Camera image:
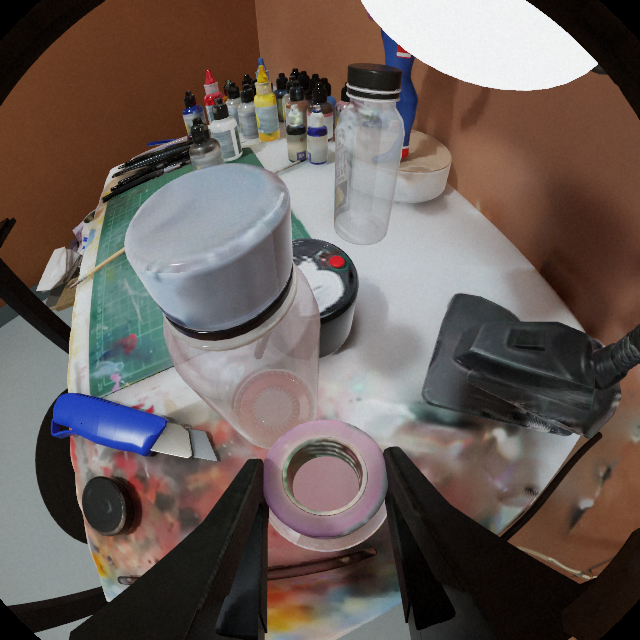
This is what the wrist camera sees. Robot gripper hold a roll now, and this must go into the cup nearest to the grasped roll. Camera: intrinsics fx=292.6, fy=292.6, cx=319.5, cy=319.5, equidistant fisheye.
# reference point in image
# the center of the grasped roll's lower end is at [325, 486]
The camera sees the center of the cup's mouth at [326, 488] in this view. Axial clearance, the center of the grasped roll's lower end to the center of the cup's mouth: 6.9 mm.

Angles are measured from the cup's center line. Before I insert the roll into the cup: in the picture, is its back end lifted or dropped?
Lifted

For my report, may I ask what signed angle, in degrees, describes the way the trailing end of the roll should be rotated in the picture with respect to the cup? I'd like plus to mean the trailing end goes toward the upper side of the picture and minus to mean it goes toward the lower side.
-14°

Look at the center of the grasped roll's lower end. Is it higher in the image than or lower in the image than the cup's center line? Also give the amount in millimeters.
higher, 1 mm

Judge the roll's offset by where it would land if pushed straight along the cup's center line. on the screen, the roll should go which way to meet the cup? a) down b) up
a

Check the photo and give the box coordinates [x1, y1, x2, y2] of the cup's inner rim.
[261, 426, 391, 548]

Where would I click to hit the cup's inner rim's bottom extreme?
[327, 550]

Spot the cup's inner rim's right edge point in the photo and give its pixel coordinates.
[392, 485]

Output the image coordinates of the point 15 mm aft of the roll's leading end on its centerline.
[324, 476]

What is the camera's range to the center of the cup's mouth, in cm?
12.4 cm

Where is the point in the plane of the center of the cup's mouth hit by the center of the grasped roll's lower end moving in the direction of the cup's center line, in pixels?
[325, 485]
